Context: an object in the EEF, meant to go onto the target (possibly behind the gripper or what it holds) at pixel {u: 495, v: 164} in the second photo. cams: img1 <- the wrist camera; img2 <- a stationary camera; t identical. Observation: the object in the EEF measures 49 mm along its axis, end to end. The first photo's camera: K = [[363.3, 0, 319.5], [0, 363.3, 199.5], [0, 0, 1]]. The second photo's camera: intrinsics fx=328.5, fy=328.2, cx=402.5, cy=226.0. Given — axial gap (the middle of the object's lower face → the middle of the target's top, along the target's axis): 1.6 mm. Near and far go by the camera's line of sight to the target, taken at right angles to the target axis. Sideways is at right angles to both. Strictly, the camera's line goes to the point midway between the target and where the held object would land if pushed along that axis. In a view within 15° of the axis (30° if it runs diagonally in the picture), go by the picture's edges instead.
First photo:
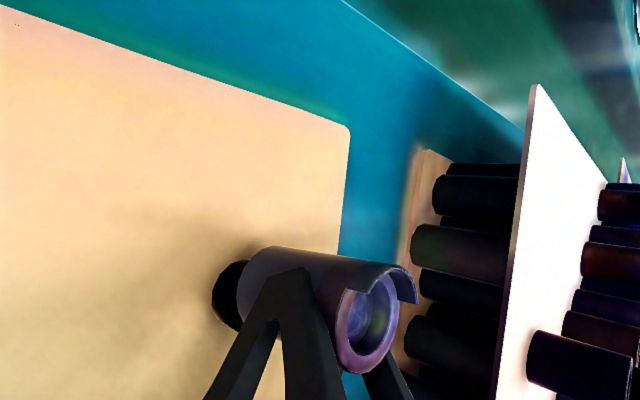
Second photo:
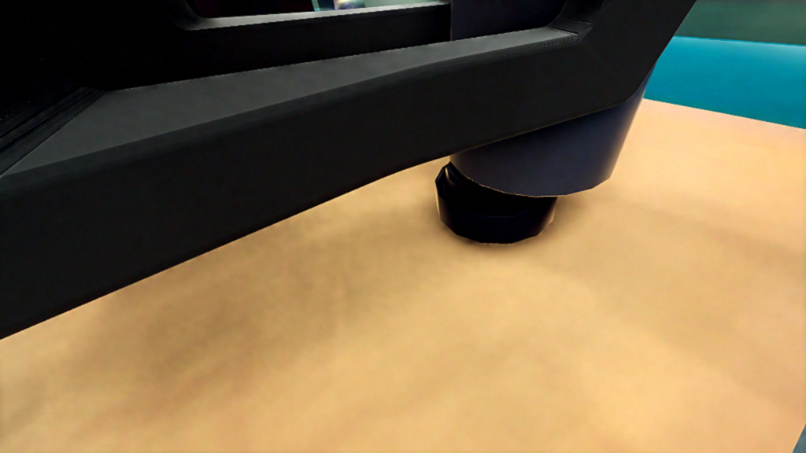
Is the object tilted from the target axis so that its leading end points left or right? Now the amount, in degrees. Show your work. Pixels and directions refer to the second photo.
Leading end at (526, 154)
20 mm back along its center line: (547, 39)
If it were straight, that would be at (540, 41)
The difference has a component of 7.6 px right
At about 6.88 px/mm, that's 7.6 / 6.88 = 1.1 mm
Its rear end leans asin(1.1 / 20) = 3° that way, so its leading end points left
Final answer: 3 deg left
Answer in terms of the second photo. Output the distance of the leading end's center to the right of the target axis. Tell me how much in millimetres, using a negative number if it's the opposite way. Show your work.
Leading end at (526, 154), target at (495, 164)
Gap along the axis ≈ 1.6 mm
Pushed straight on, it lands at (525, 161)
Its miss has a component of 29.7 px right
Scale that way ≈ 5.21 px/mm
Offset = 29.7 / 5.21 = 5.7 mm
Final answer: 5.7
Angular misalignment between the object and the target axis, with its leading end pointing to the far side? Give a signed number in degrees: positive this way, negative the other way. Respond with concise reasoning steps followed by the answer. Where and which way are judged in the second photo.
If it were straight, the object would be seen about 60° from end-on
It's seen about 63° from end-on
Its rear end leans 63 - 60 = 3° to the far side, so its leading end points to the near side
Final answer: -3
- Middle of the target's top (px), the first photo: (258, 300)
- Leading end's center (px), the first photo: (271, 288)
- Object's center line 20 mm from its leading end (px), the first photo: (311, 299)
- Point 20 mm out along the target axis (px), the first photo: (296, 317)
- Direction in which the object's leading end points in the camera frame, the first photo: [-0.73, -0.02, 0.69]
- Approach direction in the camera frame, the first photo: [-0.71, -0.08, 0.70]
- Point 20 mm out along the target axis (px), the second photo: (501, 57)
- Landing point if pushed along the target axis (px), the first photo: (268, 286)
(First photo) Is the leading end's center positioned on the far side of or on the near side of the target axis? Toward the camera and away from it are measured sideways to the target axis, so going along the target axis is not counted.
Far side
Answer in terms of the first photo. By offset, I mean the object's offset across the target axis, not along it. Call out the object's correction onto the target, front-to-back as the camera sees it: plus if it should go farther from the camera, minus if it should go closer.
-1.8 mm
